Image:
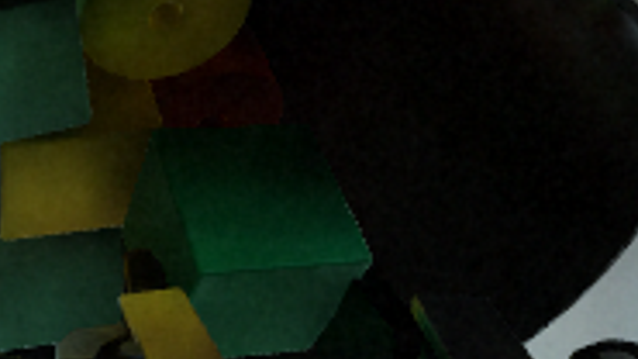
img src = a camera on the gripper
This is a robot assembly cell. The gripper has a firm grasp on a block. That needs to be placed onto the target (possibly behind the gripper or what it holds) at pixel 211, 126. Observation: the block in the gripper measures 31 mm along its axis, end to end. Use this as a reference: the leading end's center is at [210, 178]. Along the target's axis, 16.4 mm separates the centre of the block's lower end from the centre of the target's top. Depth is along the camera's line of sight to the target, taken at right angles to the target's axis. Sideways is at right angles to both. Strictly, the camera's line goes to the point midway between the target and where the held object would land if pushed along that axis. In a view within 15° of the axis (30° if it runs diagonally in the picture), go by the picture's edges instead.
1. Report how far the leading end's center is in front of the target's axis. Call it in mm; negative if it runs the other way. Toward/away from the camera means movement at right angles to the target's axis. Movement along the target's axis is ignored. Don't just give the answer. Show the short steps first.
Leading end at [210, 178], target at [211, 126]
Gap along the axis ≈ 16.4 mm
Pushed straight on, it lands at [187, 116]
Its miss has a component of 17.9 px toward the viewer
Scale that way ≈ 2.89 px/mm
Offset = 17.9 / 2.89 = 6.2 mm
Final answer: 6.2

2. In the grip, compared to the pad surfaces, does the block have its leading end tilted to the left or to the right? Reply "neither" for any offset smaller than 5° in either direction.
left

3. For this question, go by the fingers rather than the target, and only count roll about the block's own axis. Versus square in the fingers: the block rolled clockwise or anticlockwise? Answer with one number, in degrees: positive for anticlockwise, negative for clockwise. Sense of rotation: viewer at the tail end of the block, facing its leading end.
-9

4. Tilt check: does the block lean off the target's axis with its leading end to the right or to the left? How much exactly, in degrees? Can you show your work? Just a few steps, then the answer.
Leading end at [210, 178]
30 mm back along its center line: [257, 309]
If it were straight, that would be at [259, 310]
The difference has a component of 1.4 px to the left
At about 5.72 px/mm, that's 1.4 / 5.72 = 0.2 mm
Its tail end leans asin(0.2 / 30) = 0° that way
Final answer: 0°

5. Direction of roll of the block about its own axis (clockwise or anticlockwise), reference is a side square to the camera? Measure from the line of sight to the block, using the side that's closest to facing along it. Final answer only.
clockwise
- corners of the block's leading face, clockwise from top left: [151, 127], [310, 120], [259, 220], [119, 229]
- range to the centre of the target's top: 19.1 cm
